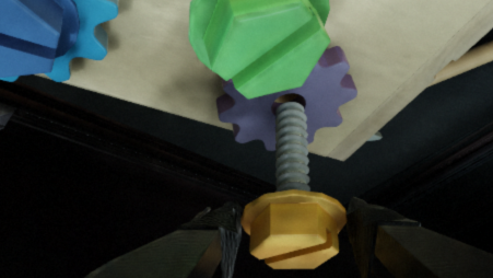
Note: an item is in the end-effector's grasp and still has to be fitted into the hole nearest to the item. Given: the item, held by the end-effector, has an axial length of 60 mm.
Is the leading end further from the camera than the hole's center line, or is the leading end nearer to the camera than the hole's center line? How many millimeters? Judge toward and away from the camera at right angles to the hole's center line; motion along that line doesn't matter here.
further, 0.5 mm

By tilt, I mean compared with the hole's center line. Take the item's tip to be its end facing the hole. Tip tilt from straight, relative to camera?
3° away from the camera.

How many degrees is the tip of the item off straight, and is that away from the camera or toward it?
3°, away from the camera

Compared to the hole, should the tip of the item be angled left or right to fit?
Left.
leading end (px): (290, 110)
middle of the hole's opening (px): (288, 106)
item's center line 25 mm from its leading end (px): (291, 163)
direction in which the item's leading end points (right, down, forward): [0.01, -0.84, 0.55]
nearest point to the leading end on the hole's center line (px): (289, 110)
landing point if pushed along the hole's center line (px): (289, 107)
